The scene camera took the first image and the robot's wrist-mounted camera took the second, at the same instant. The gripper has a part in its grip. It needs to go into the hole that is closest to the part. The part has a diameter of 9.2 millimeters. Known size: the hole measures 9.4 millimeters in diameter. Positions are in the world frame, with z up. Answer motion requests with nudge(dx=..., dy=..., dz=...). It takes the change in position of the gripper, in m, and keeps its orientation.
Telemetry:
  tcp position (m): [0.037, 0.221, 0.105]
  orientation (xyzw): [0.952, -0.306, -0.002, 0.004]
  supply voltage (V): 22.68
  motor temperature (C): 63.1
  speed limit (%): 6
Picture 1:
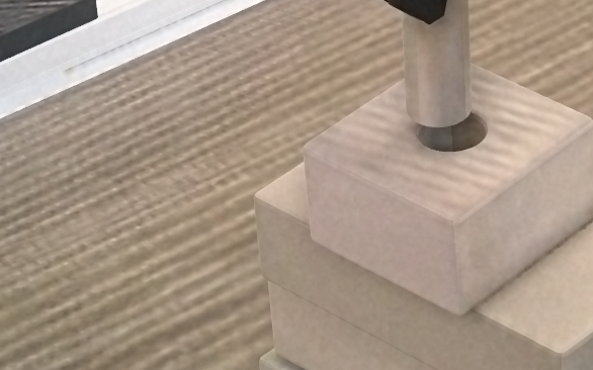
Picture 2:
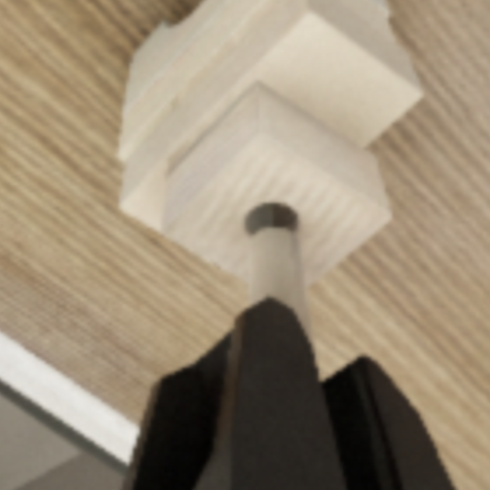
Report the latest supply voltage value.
22.68 V

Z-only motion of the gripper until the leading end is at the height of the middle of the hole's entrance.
nudge(dx=0.000, dy=0.000, dz=-0.003)
